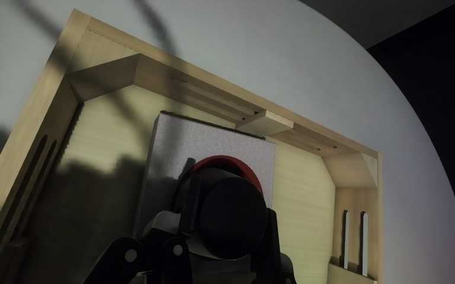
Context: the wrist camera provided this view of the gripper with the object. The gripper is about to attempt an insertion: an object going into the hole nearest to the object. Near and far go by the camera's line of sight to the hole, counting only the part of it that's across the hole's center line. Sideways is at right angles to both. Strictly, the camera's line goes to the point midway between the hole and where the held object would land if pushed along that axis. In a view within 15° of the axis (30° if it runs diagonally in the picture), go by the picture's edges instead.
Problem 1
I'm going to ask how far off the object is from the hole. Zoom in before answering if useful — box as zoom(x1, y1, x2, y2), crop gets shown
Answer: zoom(80, 94, 270, 284)
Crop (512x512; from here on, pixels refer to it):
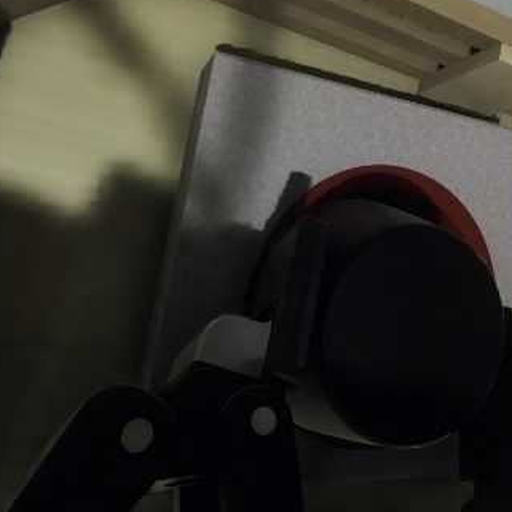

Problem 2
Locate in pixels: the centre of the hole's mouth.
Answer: (385, 301)

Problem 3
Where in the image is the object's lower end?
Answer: (353, 311)

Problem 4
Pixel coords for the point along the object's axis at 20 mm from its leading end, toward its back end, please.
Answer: (385, 321)

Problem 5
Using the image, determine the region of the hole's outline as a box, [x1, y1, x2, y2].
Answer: [273, 186, 478, 423]

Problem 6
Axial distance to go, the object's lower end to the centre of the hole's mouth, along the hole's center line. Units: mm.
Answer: 1.8 mm

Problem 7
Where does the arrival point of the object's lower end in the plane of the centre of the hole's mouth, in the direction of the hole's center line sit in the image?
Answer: (351, 310)

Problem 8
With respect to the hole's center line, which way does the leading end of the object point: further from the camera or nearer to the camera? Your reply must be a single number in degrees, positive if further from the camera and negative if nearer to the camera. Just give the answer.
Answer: 1

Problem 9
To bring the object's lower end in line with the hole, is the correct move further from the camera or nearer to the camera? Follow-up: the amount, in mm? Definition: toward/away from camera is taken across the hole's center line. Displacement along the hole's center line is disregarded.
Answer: 9.8 mm further

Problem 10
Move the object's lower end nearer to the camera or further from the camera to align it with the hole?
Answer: further

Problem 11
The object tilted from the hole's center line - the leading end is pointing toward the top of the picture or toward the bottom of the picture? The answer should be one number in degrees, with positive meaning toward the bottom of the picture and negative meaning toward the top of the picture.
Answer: 0

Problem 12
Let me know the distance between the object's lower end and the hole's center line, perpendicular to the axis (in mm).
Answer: 11.0
